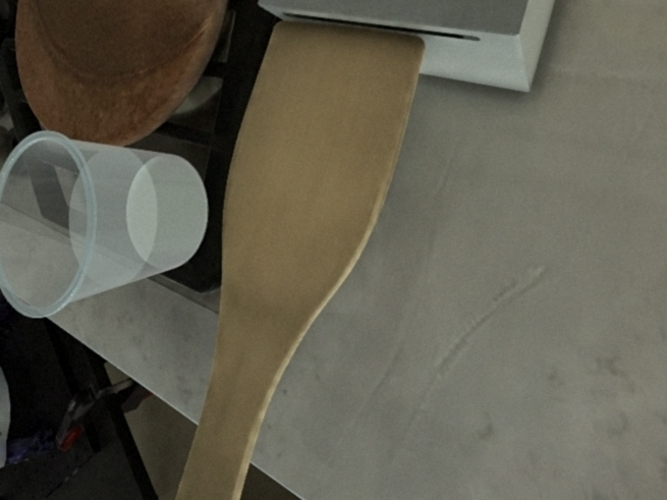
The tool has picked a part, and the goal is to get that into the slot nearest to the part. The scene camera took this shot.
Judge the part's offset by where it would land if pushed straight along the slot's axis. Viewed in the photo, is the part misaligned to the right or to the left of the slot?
Left
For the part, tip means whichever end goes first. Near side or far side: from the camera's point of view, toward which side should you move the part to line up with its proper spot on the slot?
Near side
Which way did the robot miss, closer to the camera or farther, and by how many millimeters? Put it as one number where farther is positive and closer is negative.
+8 mm
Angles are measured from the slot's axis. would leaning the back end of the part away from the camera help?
yes
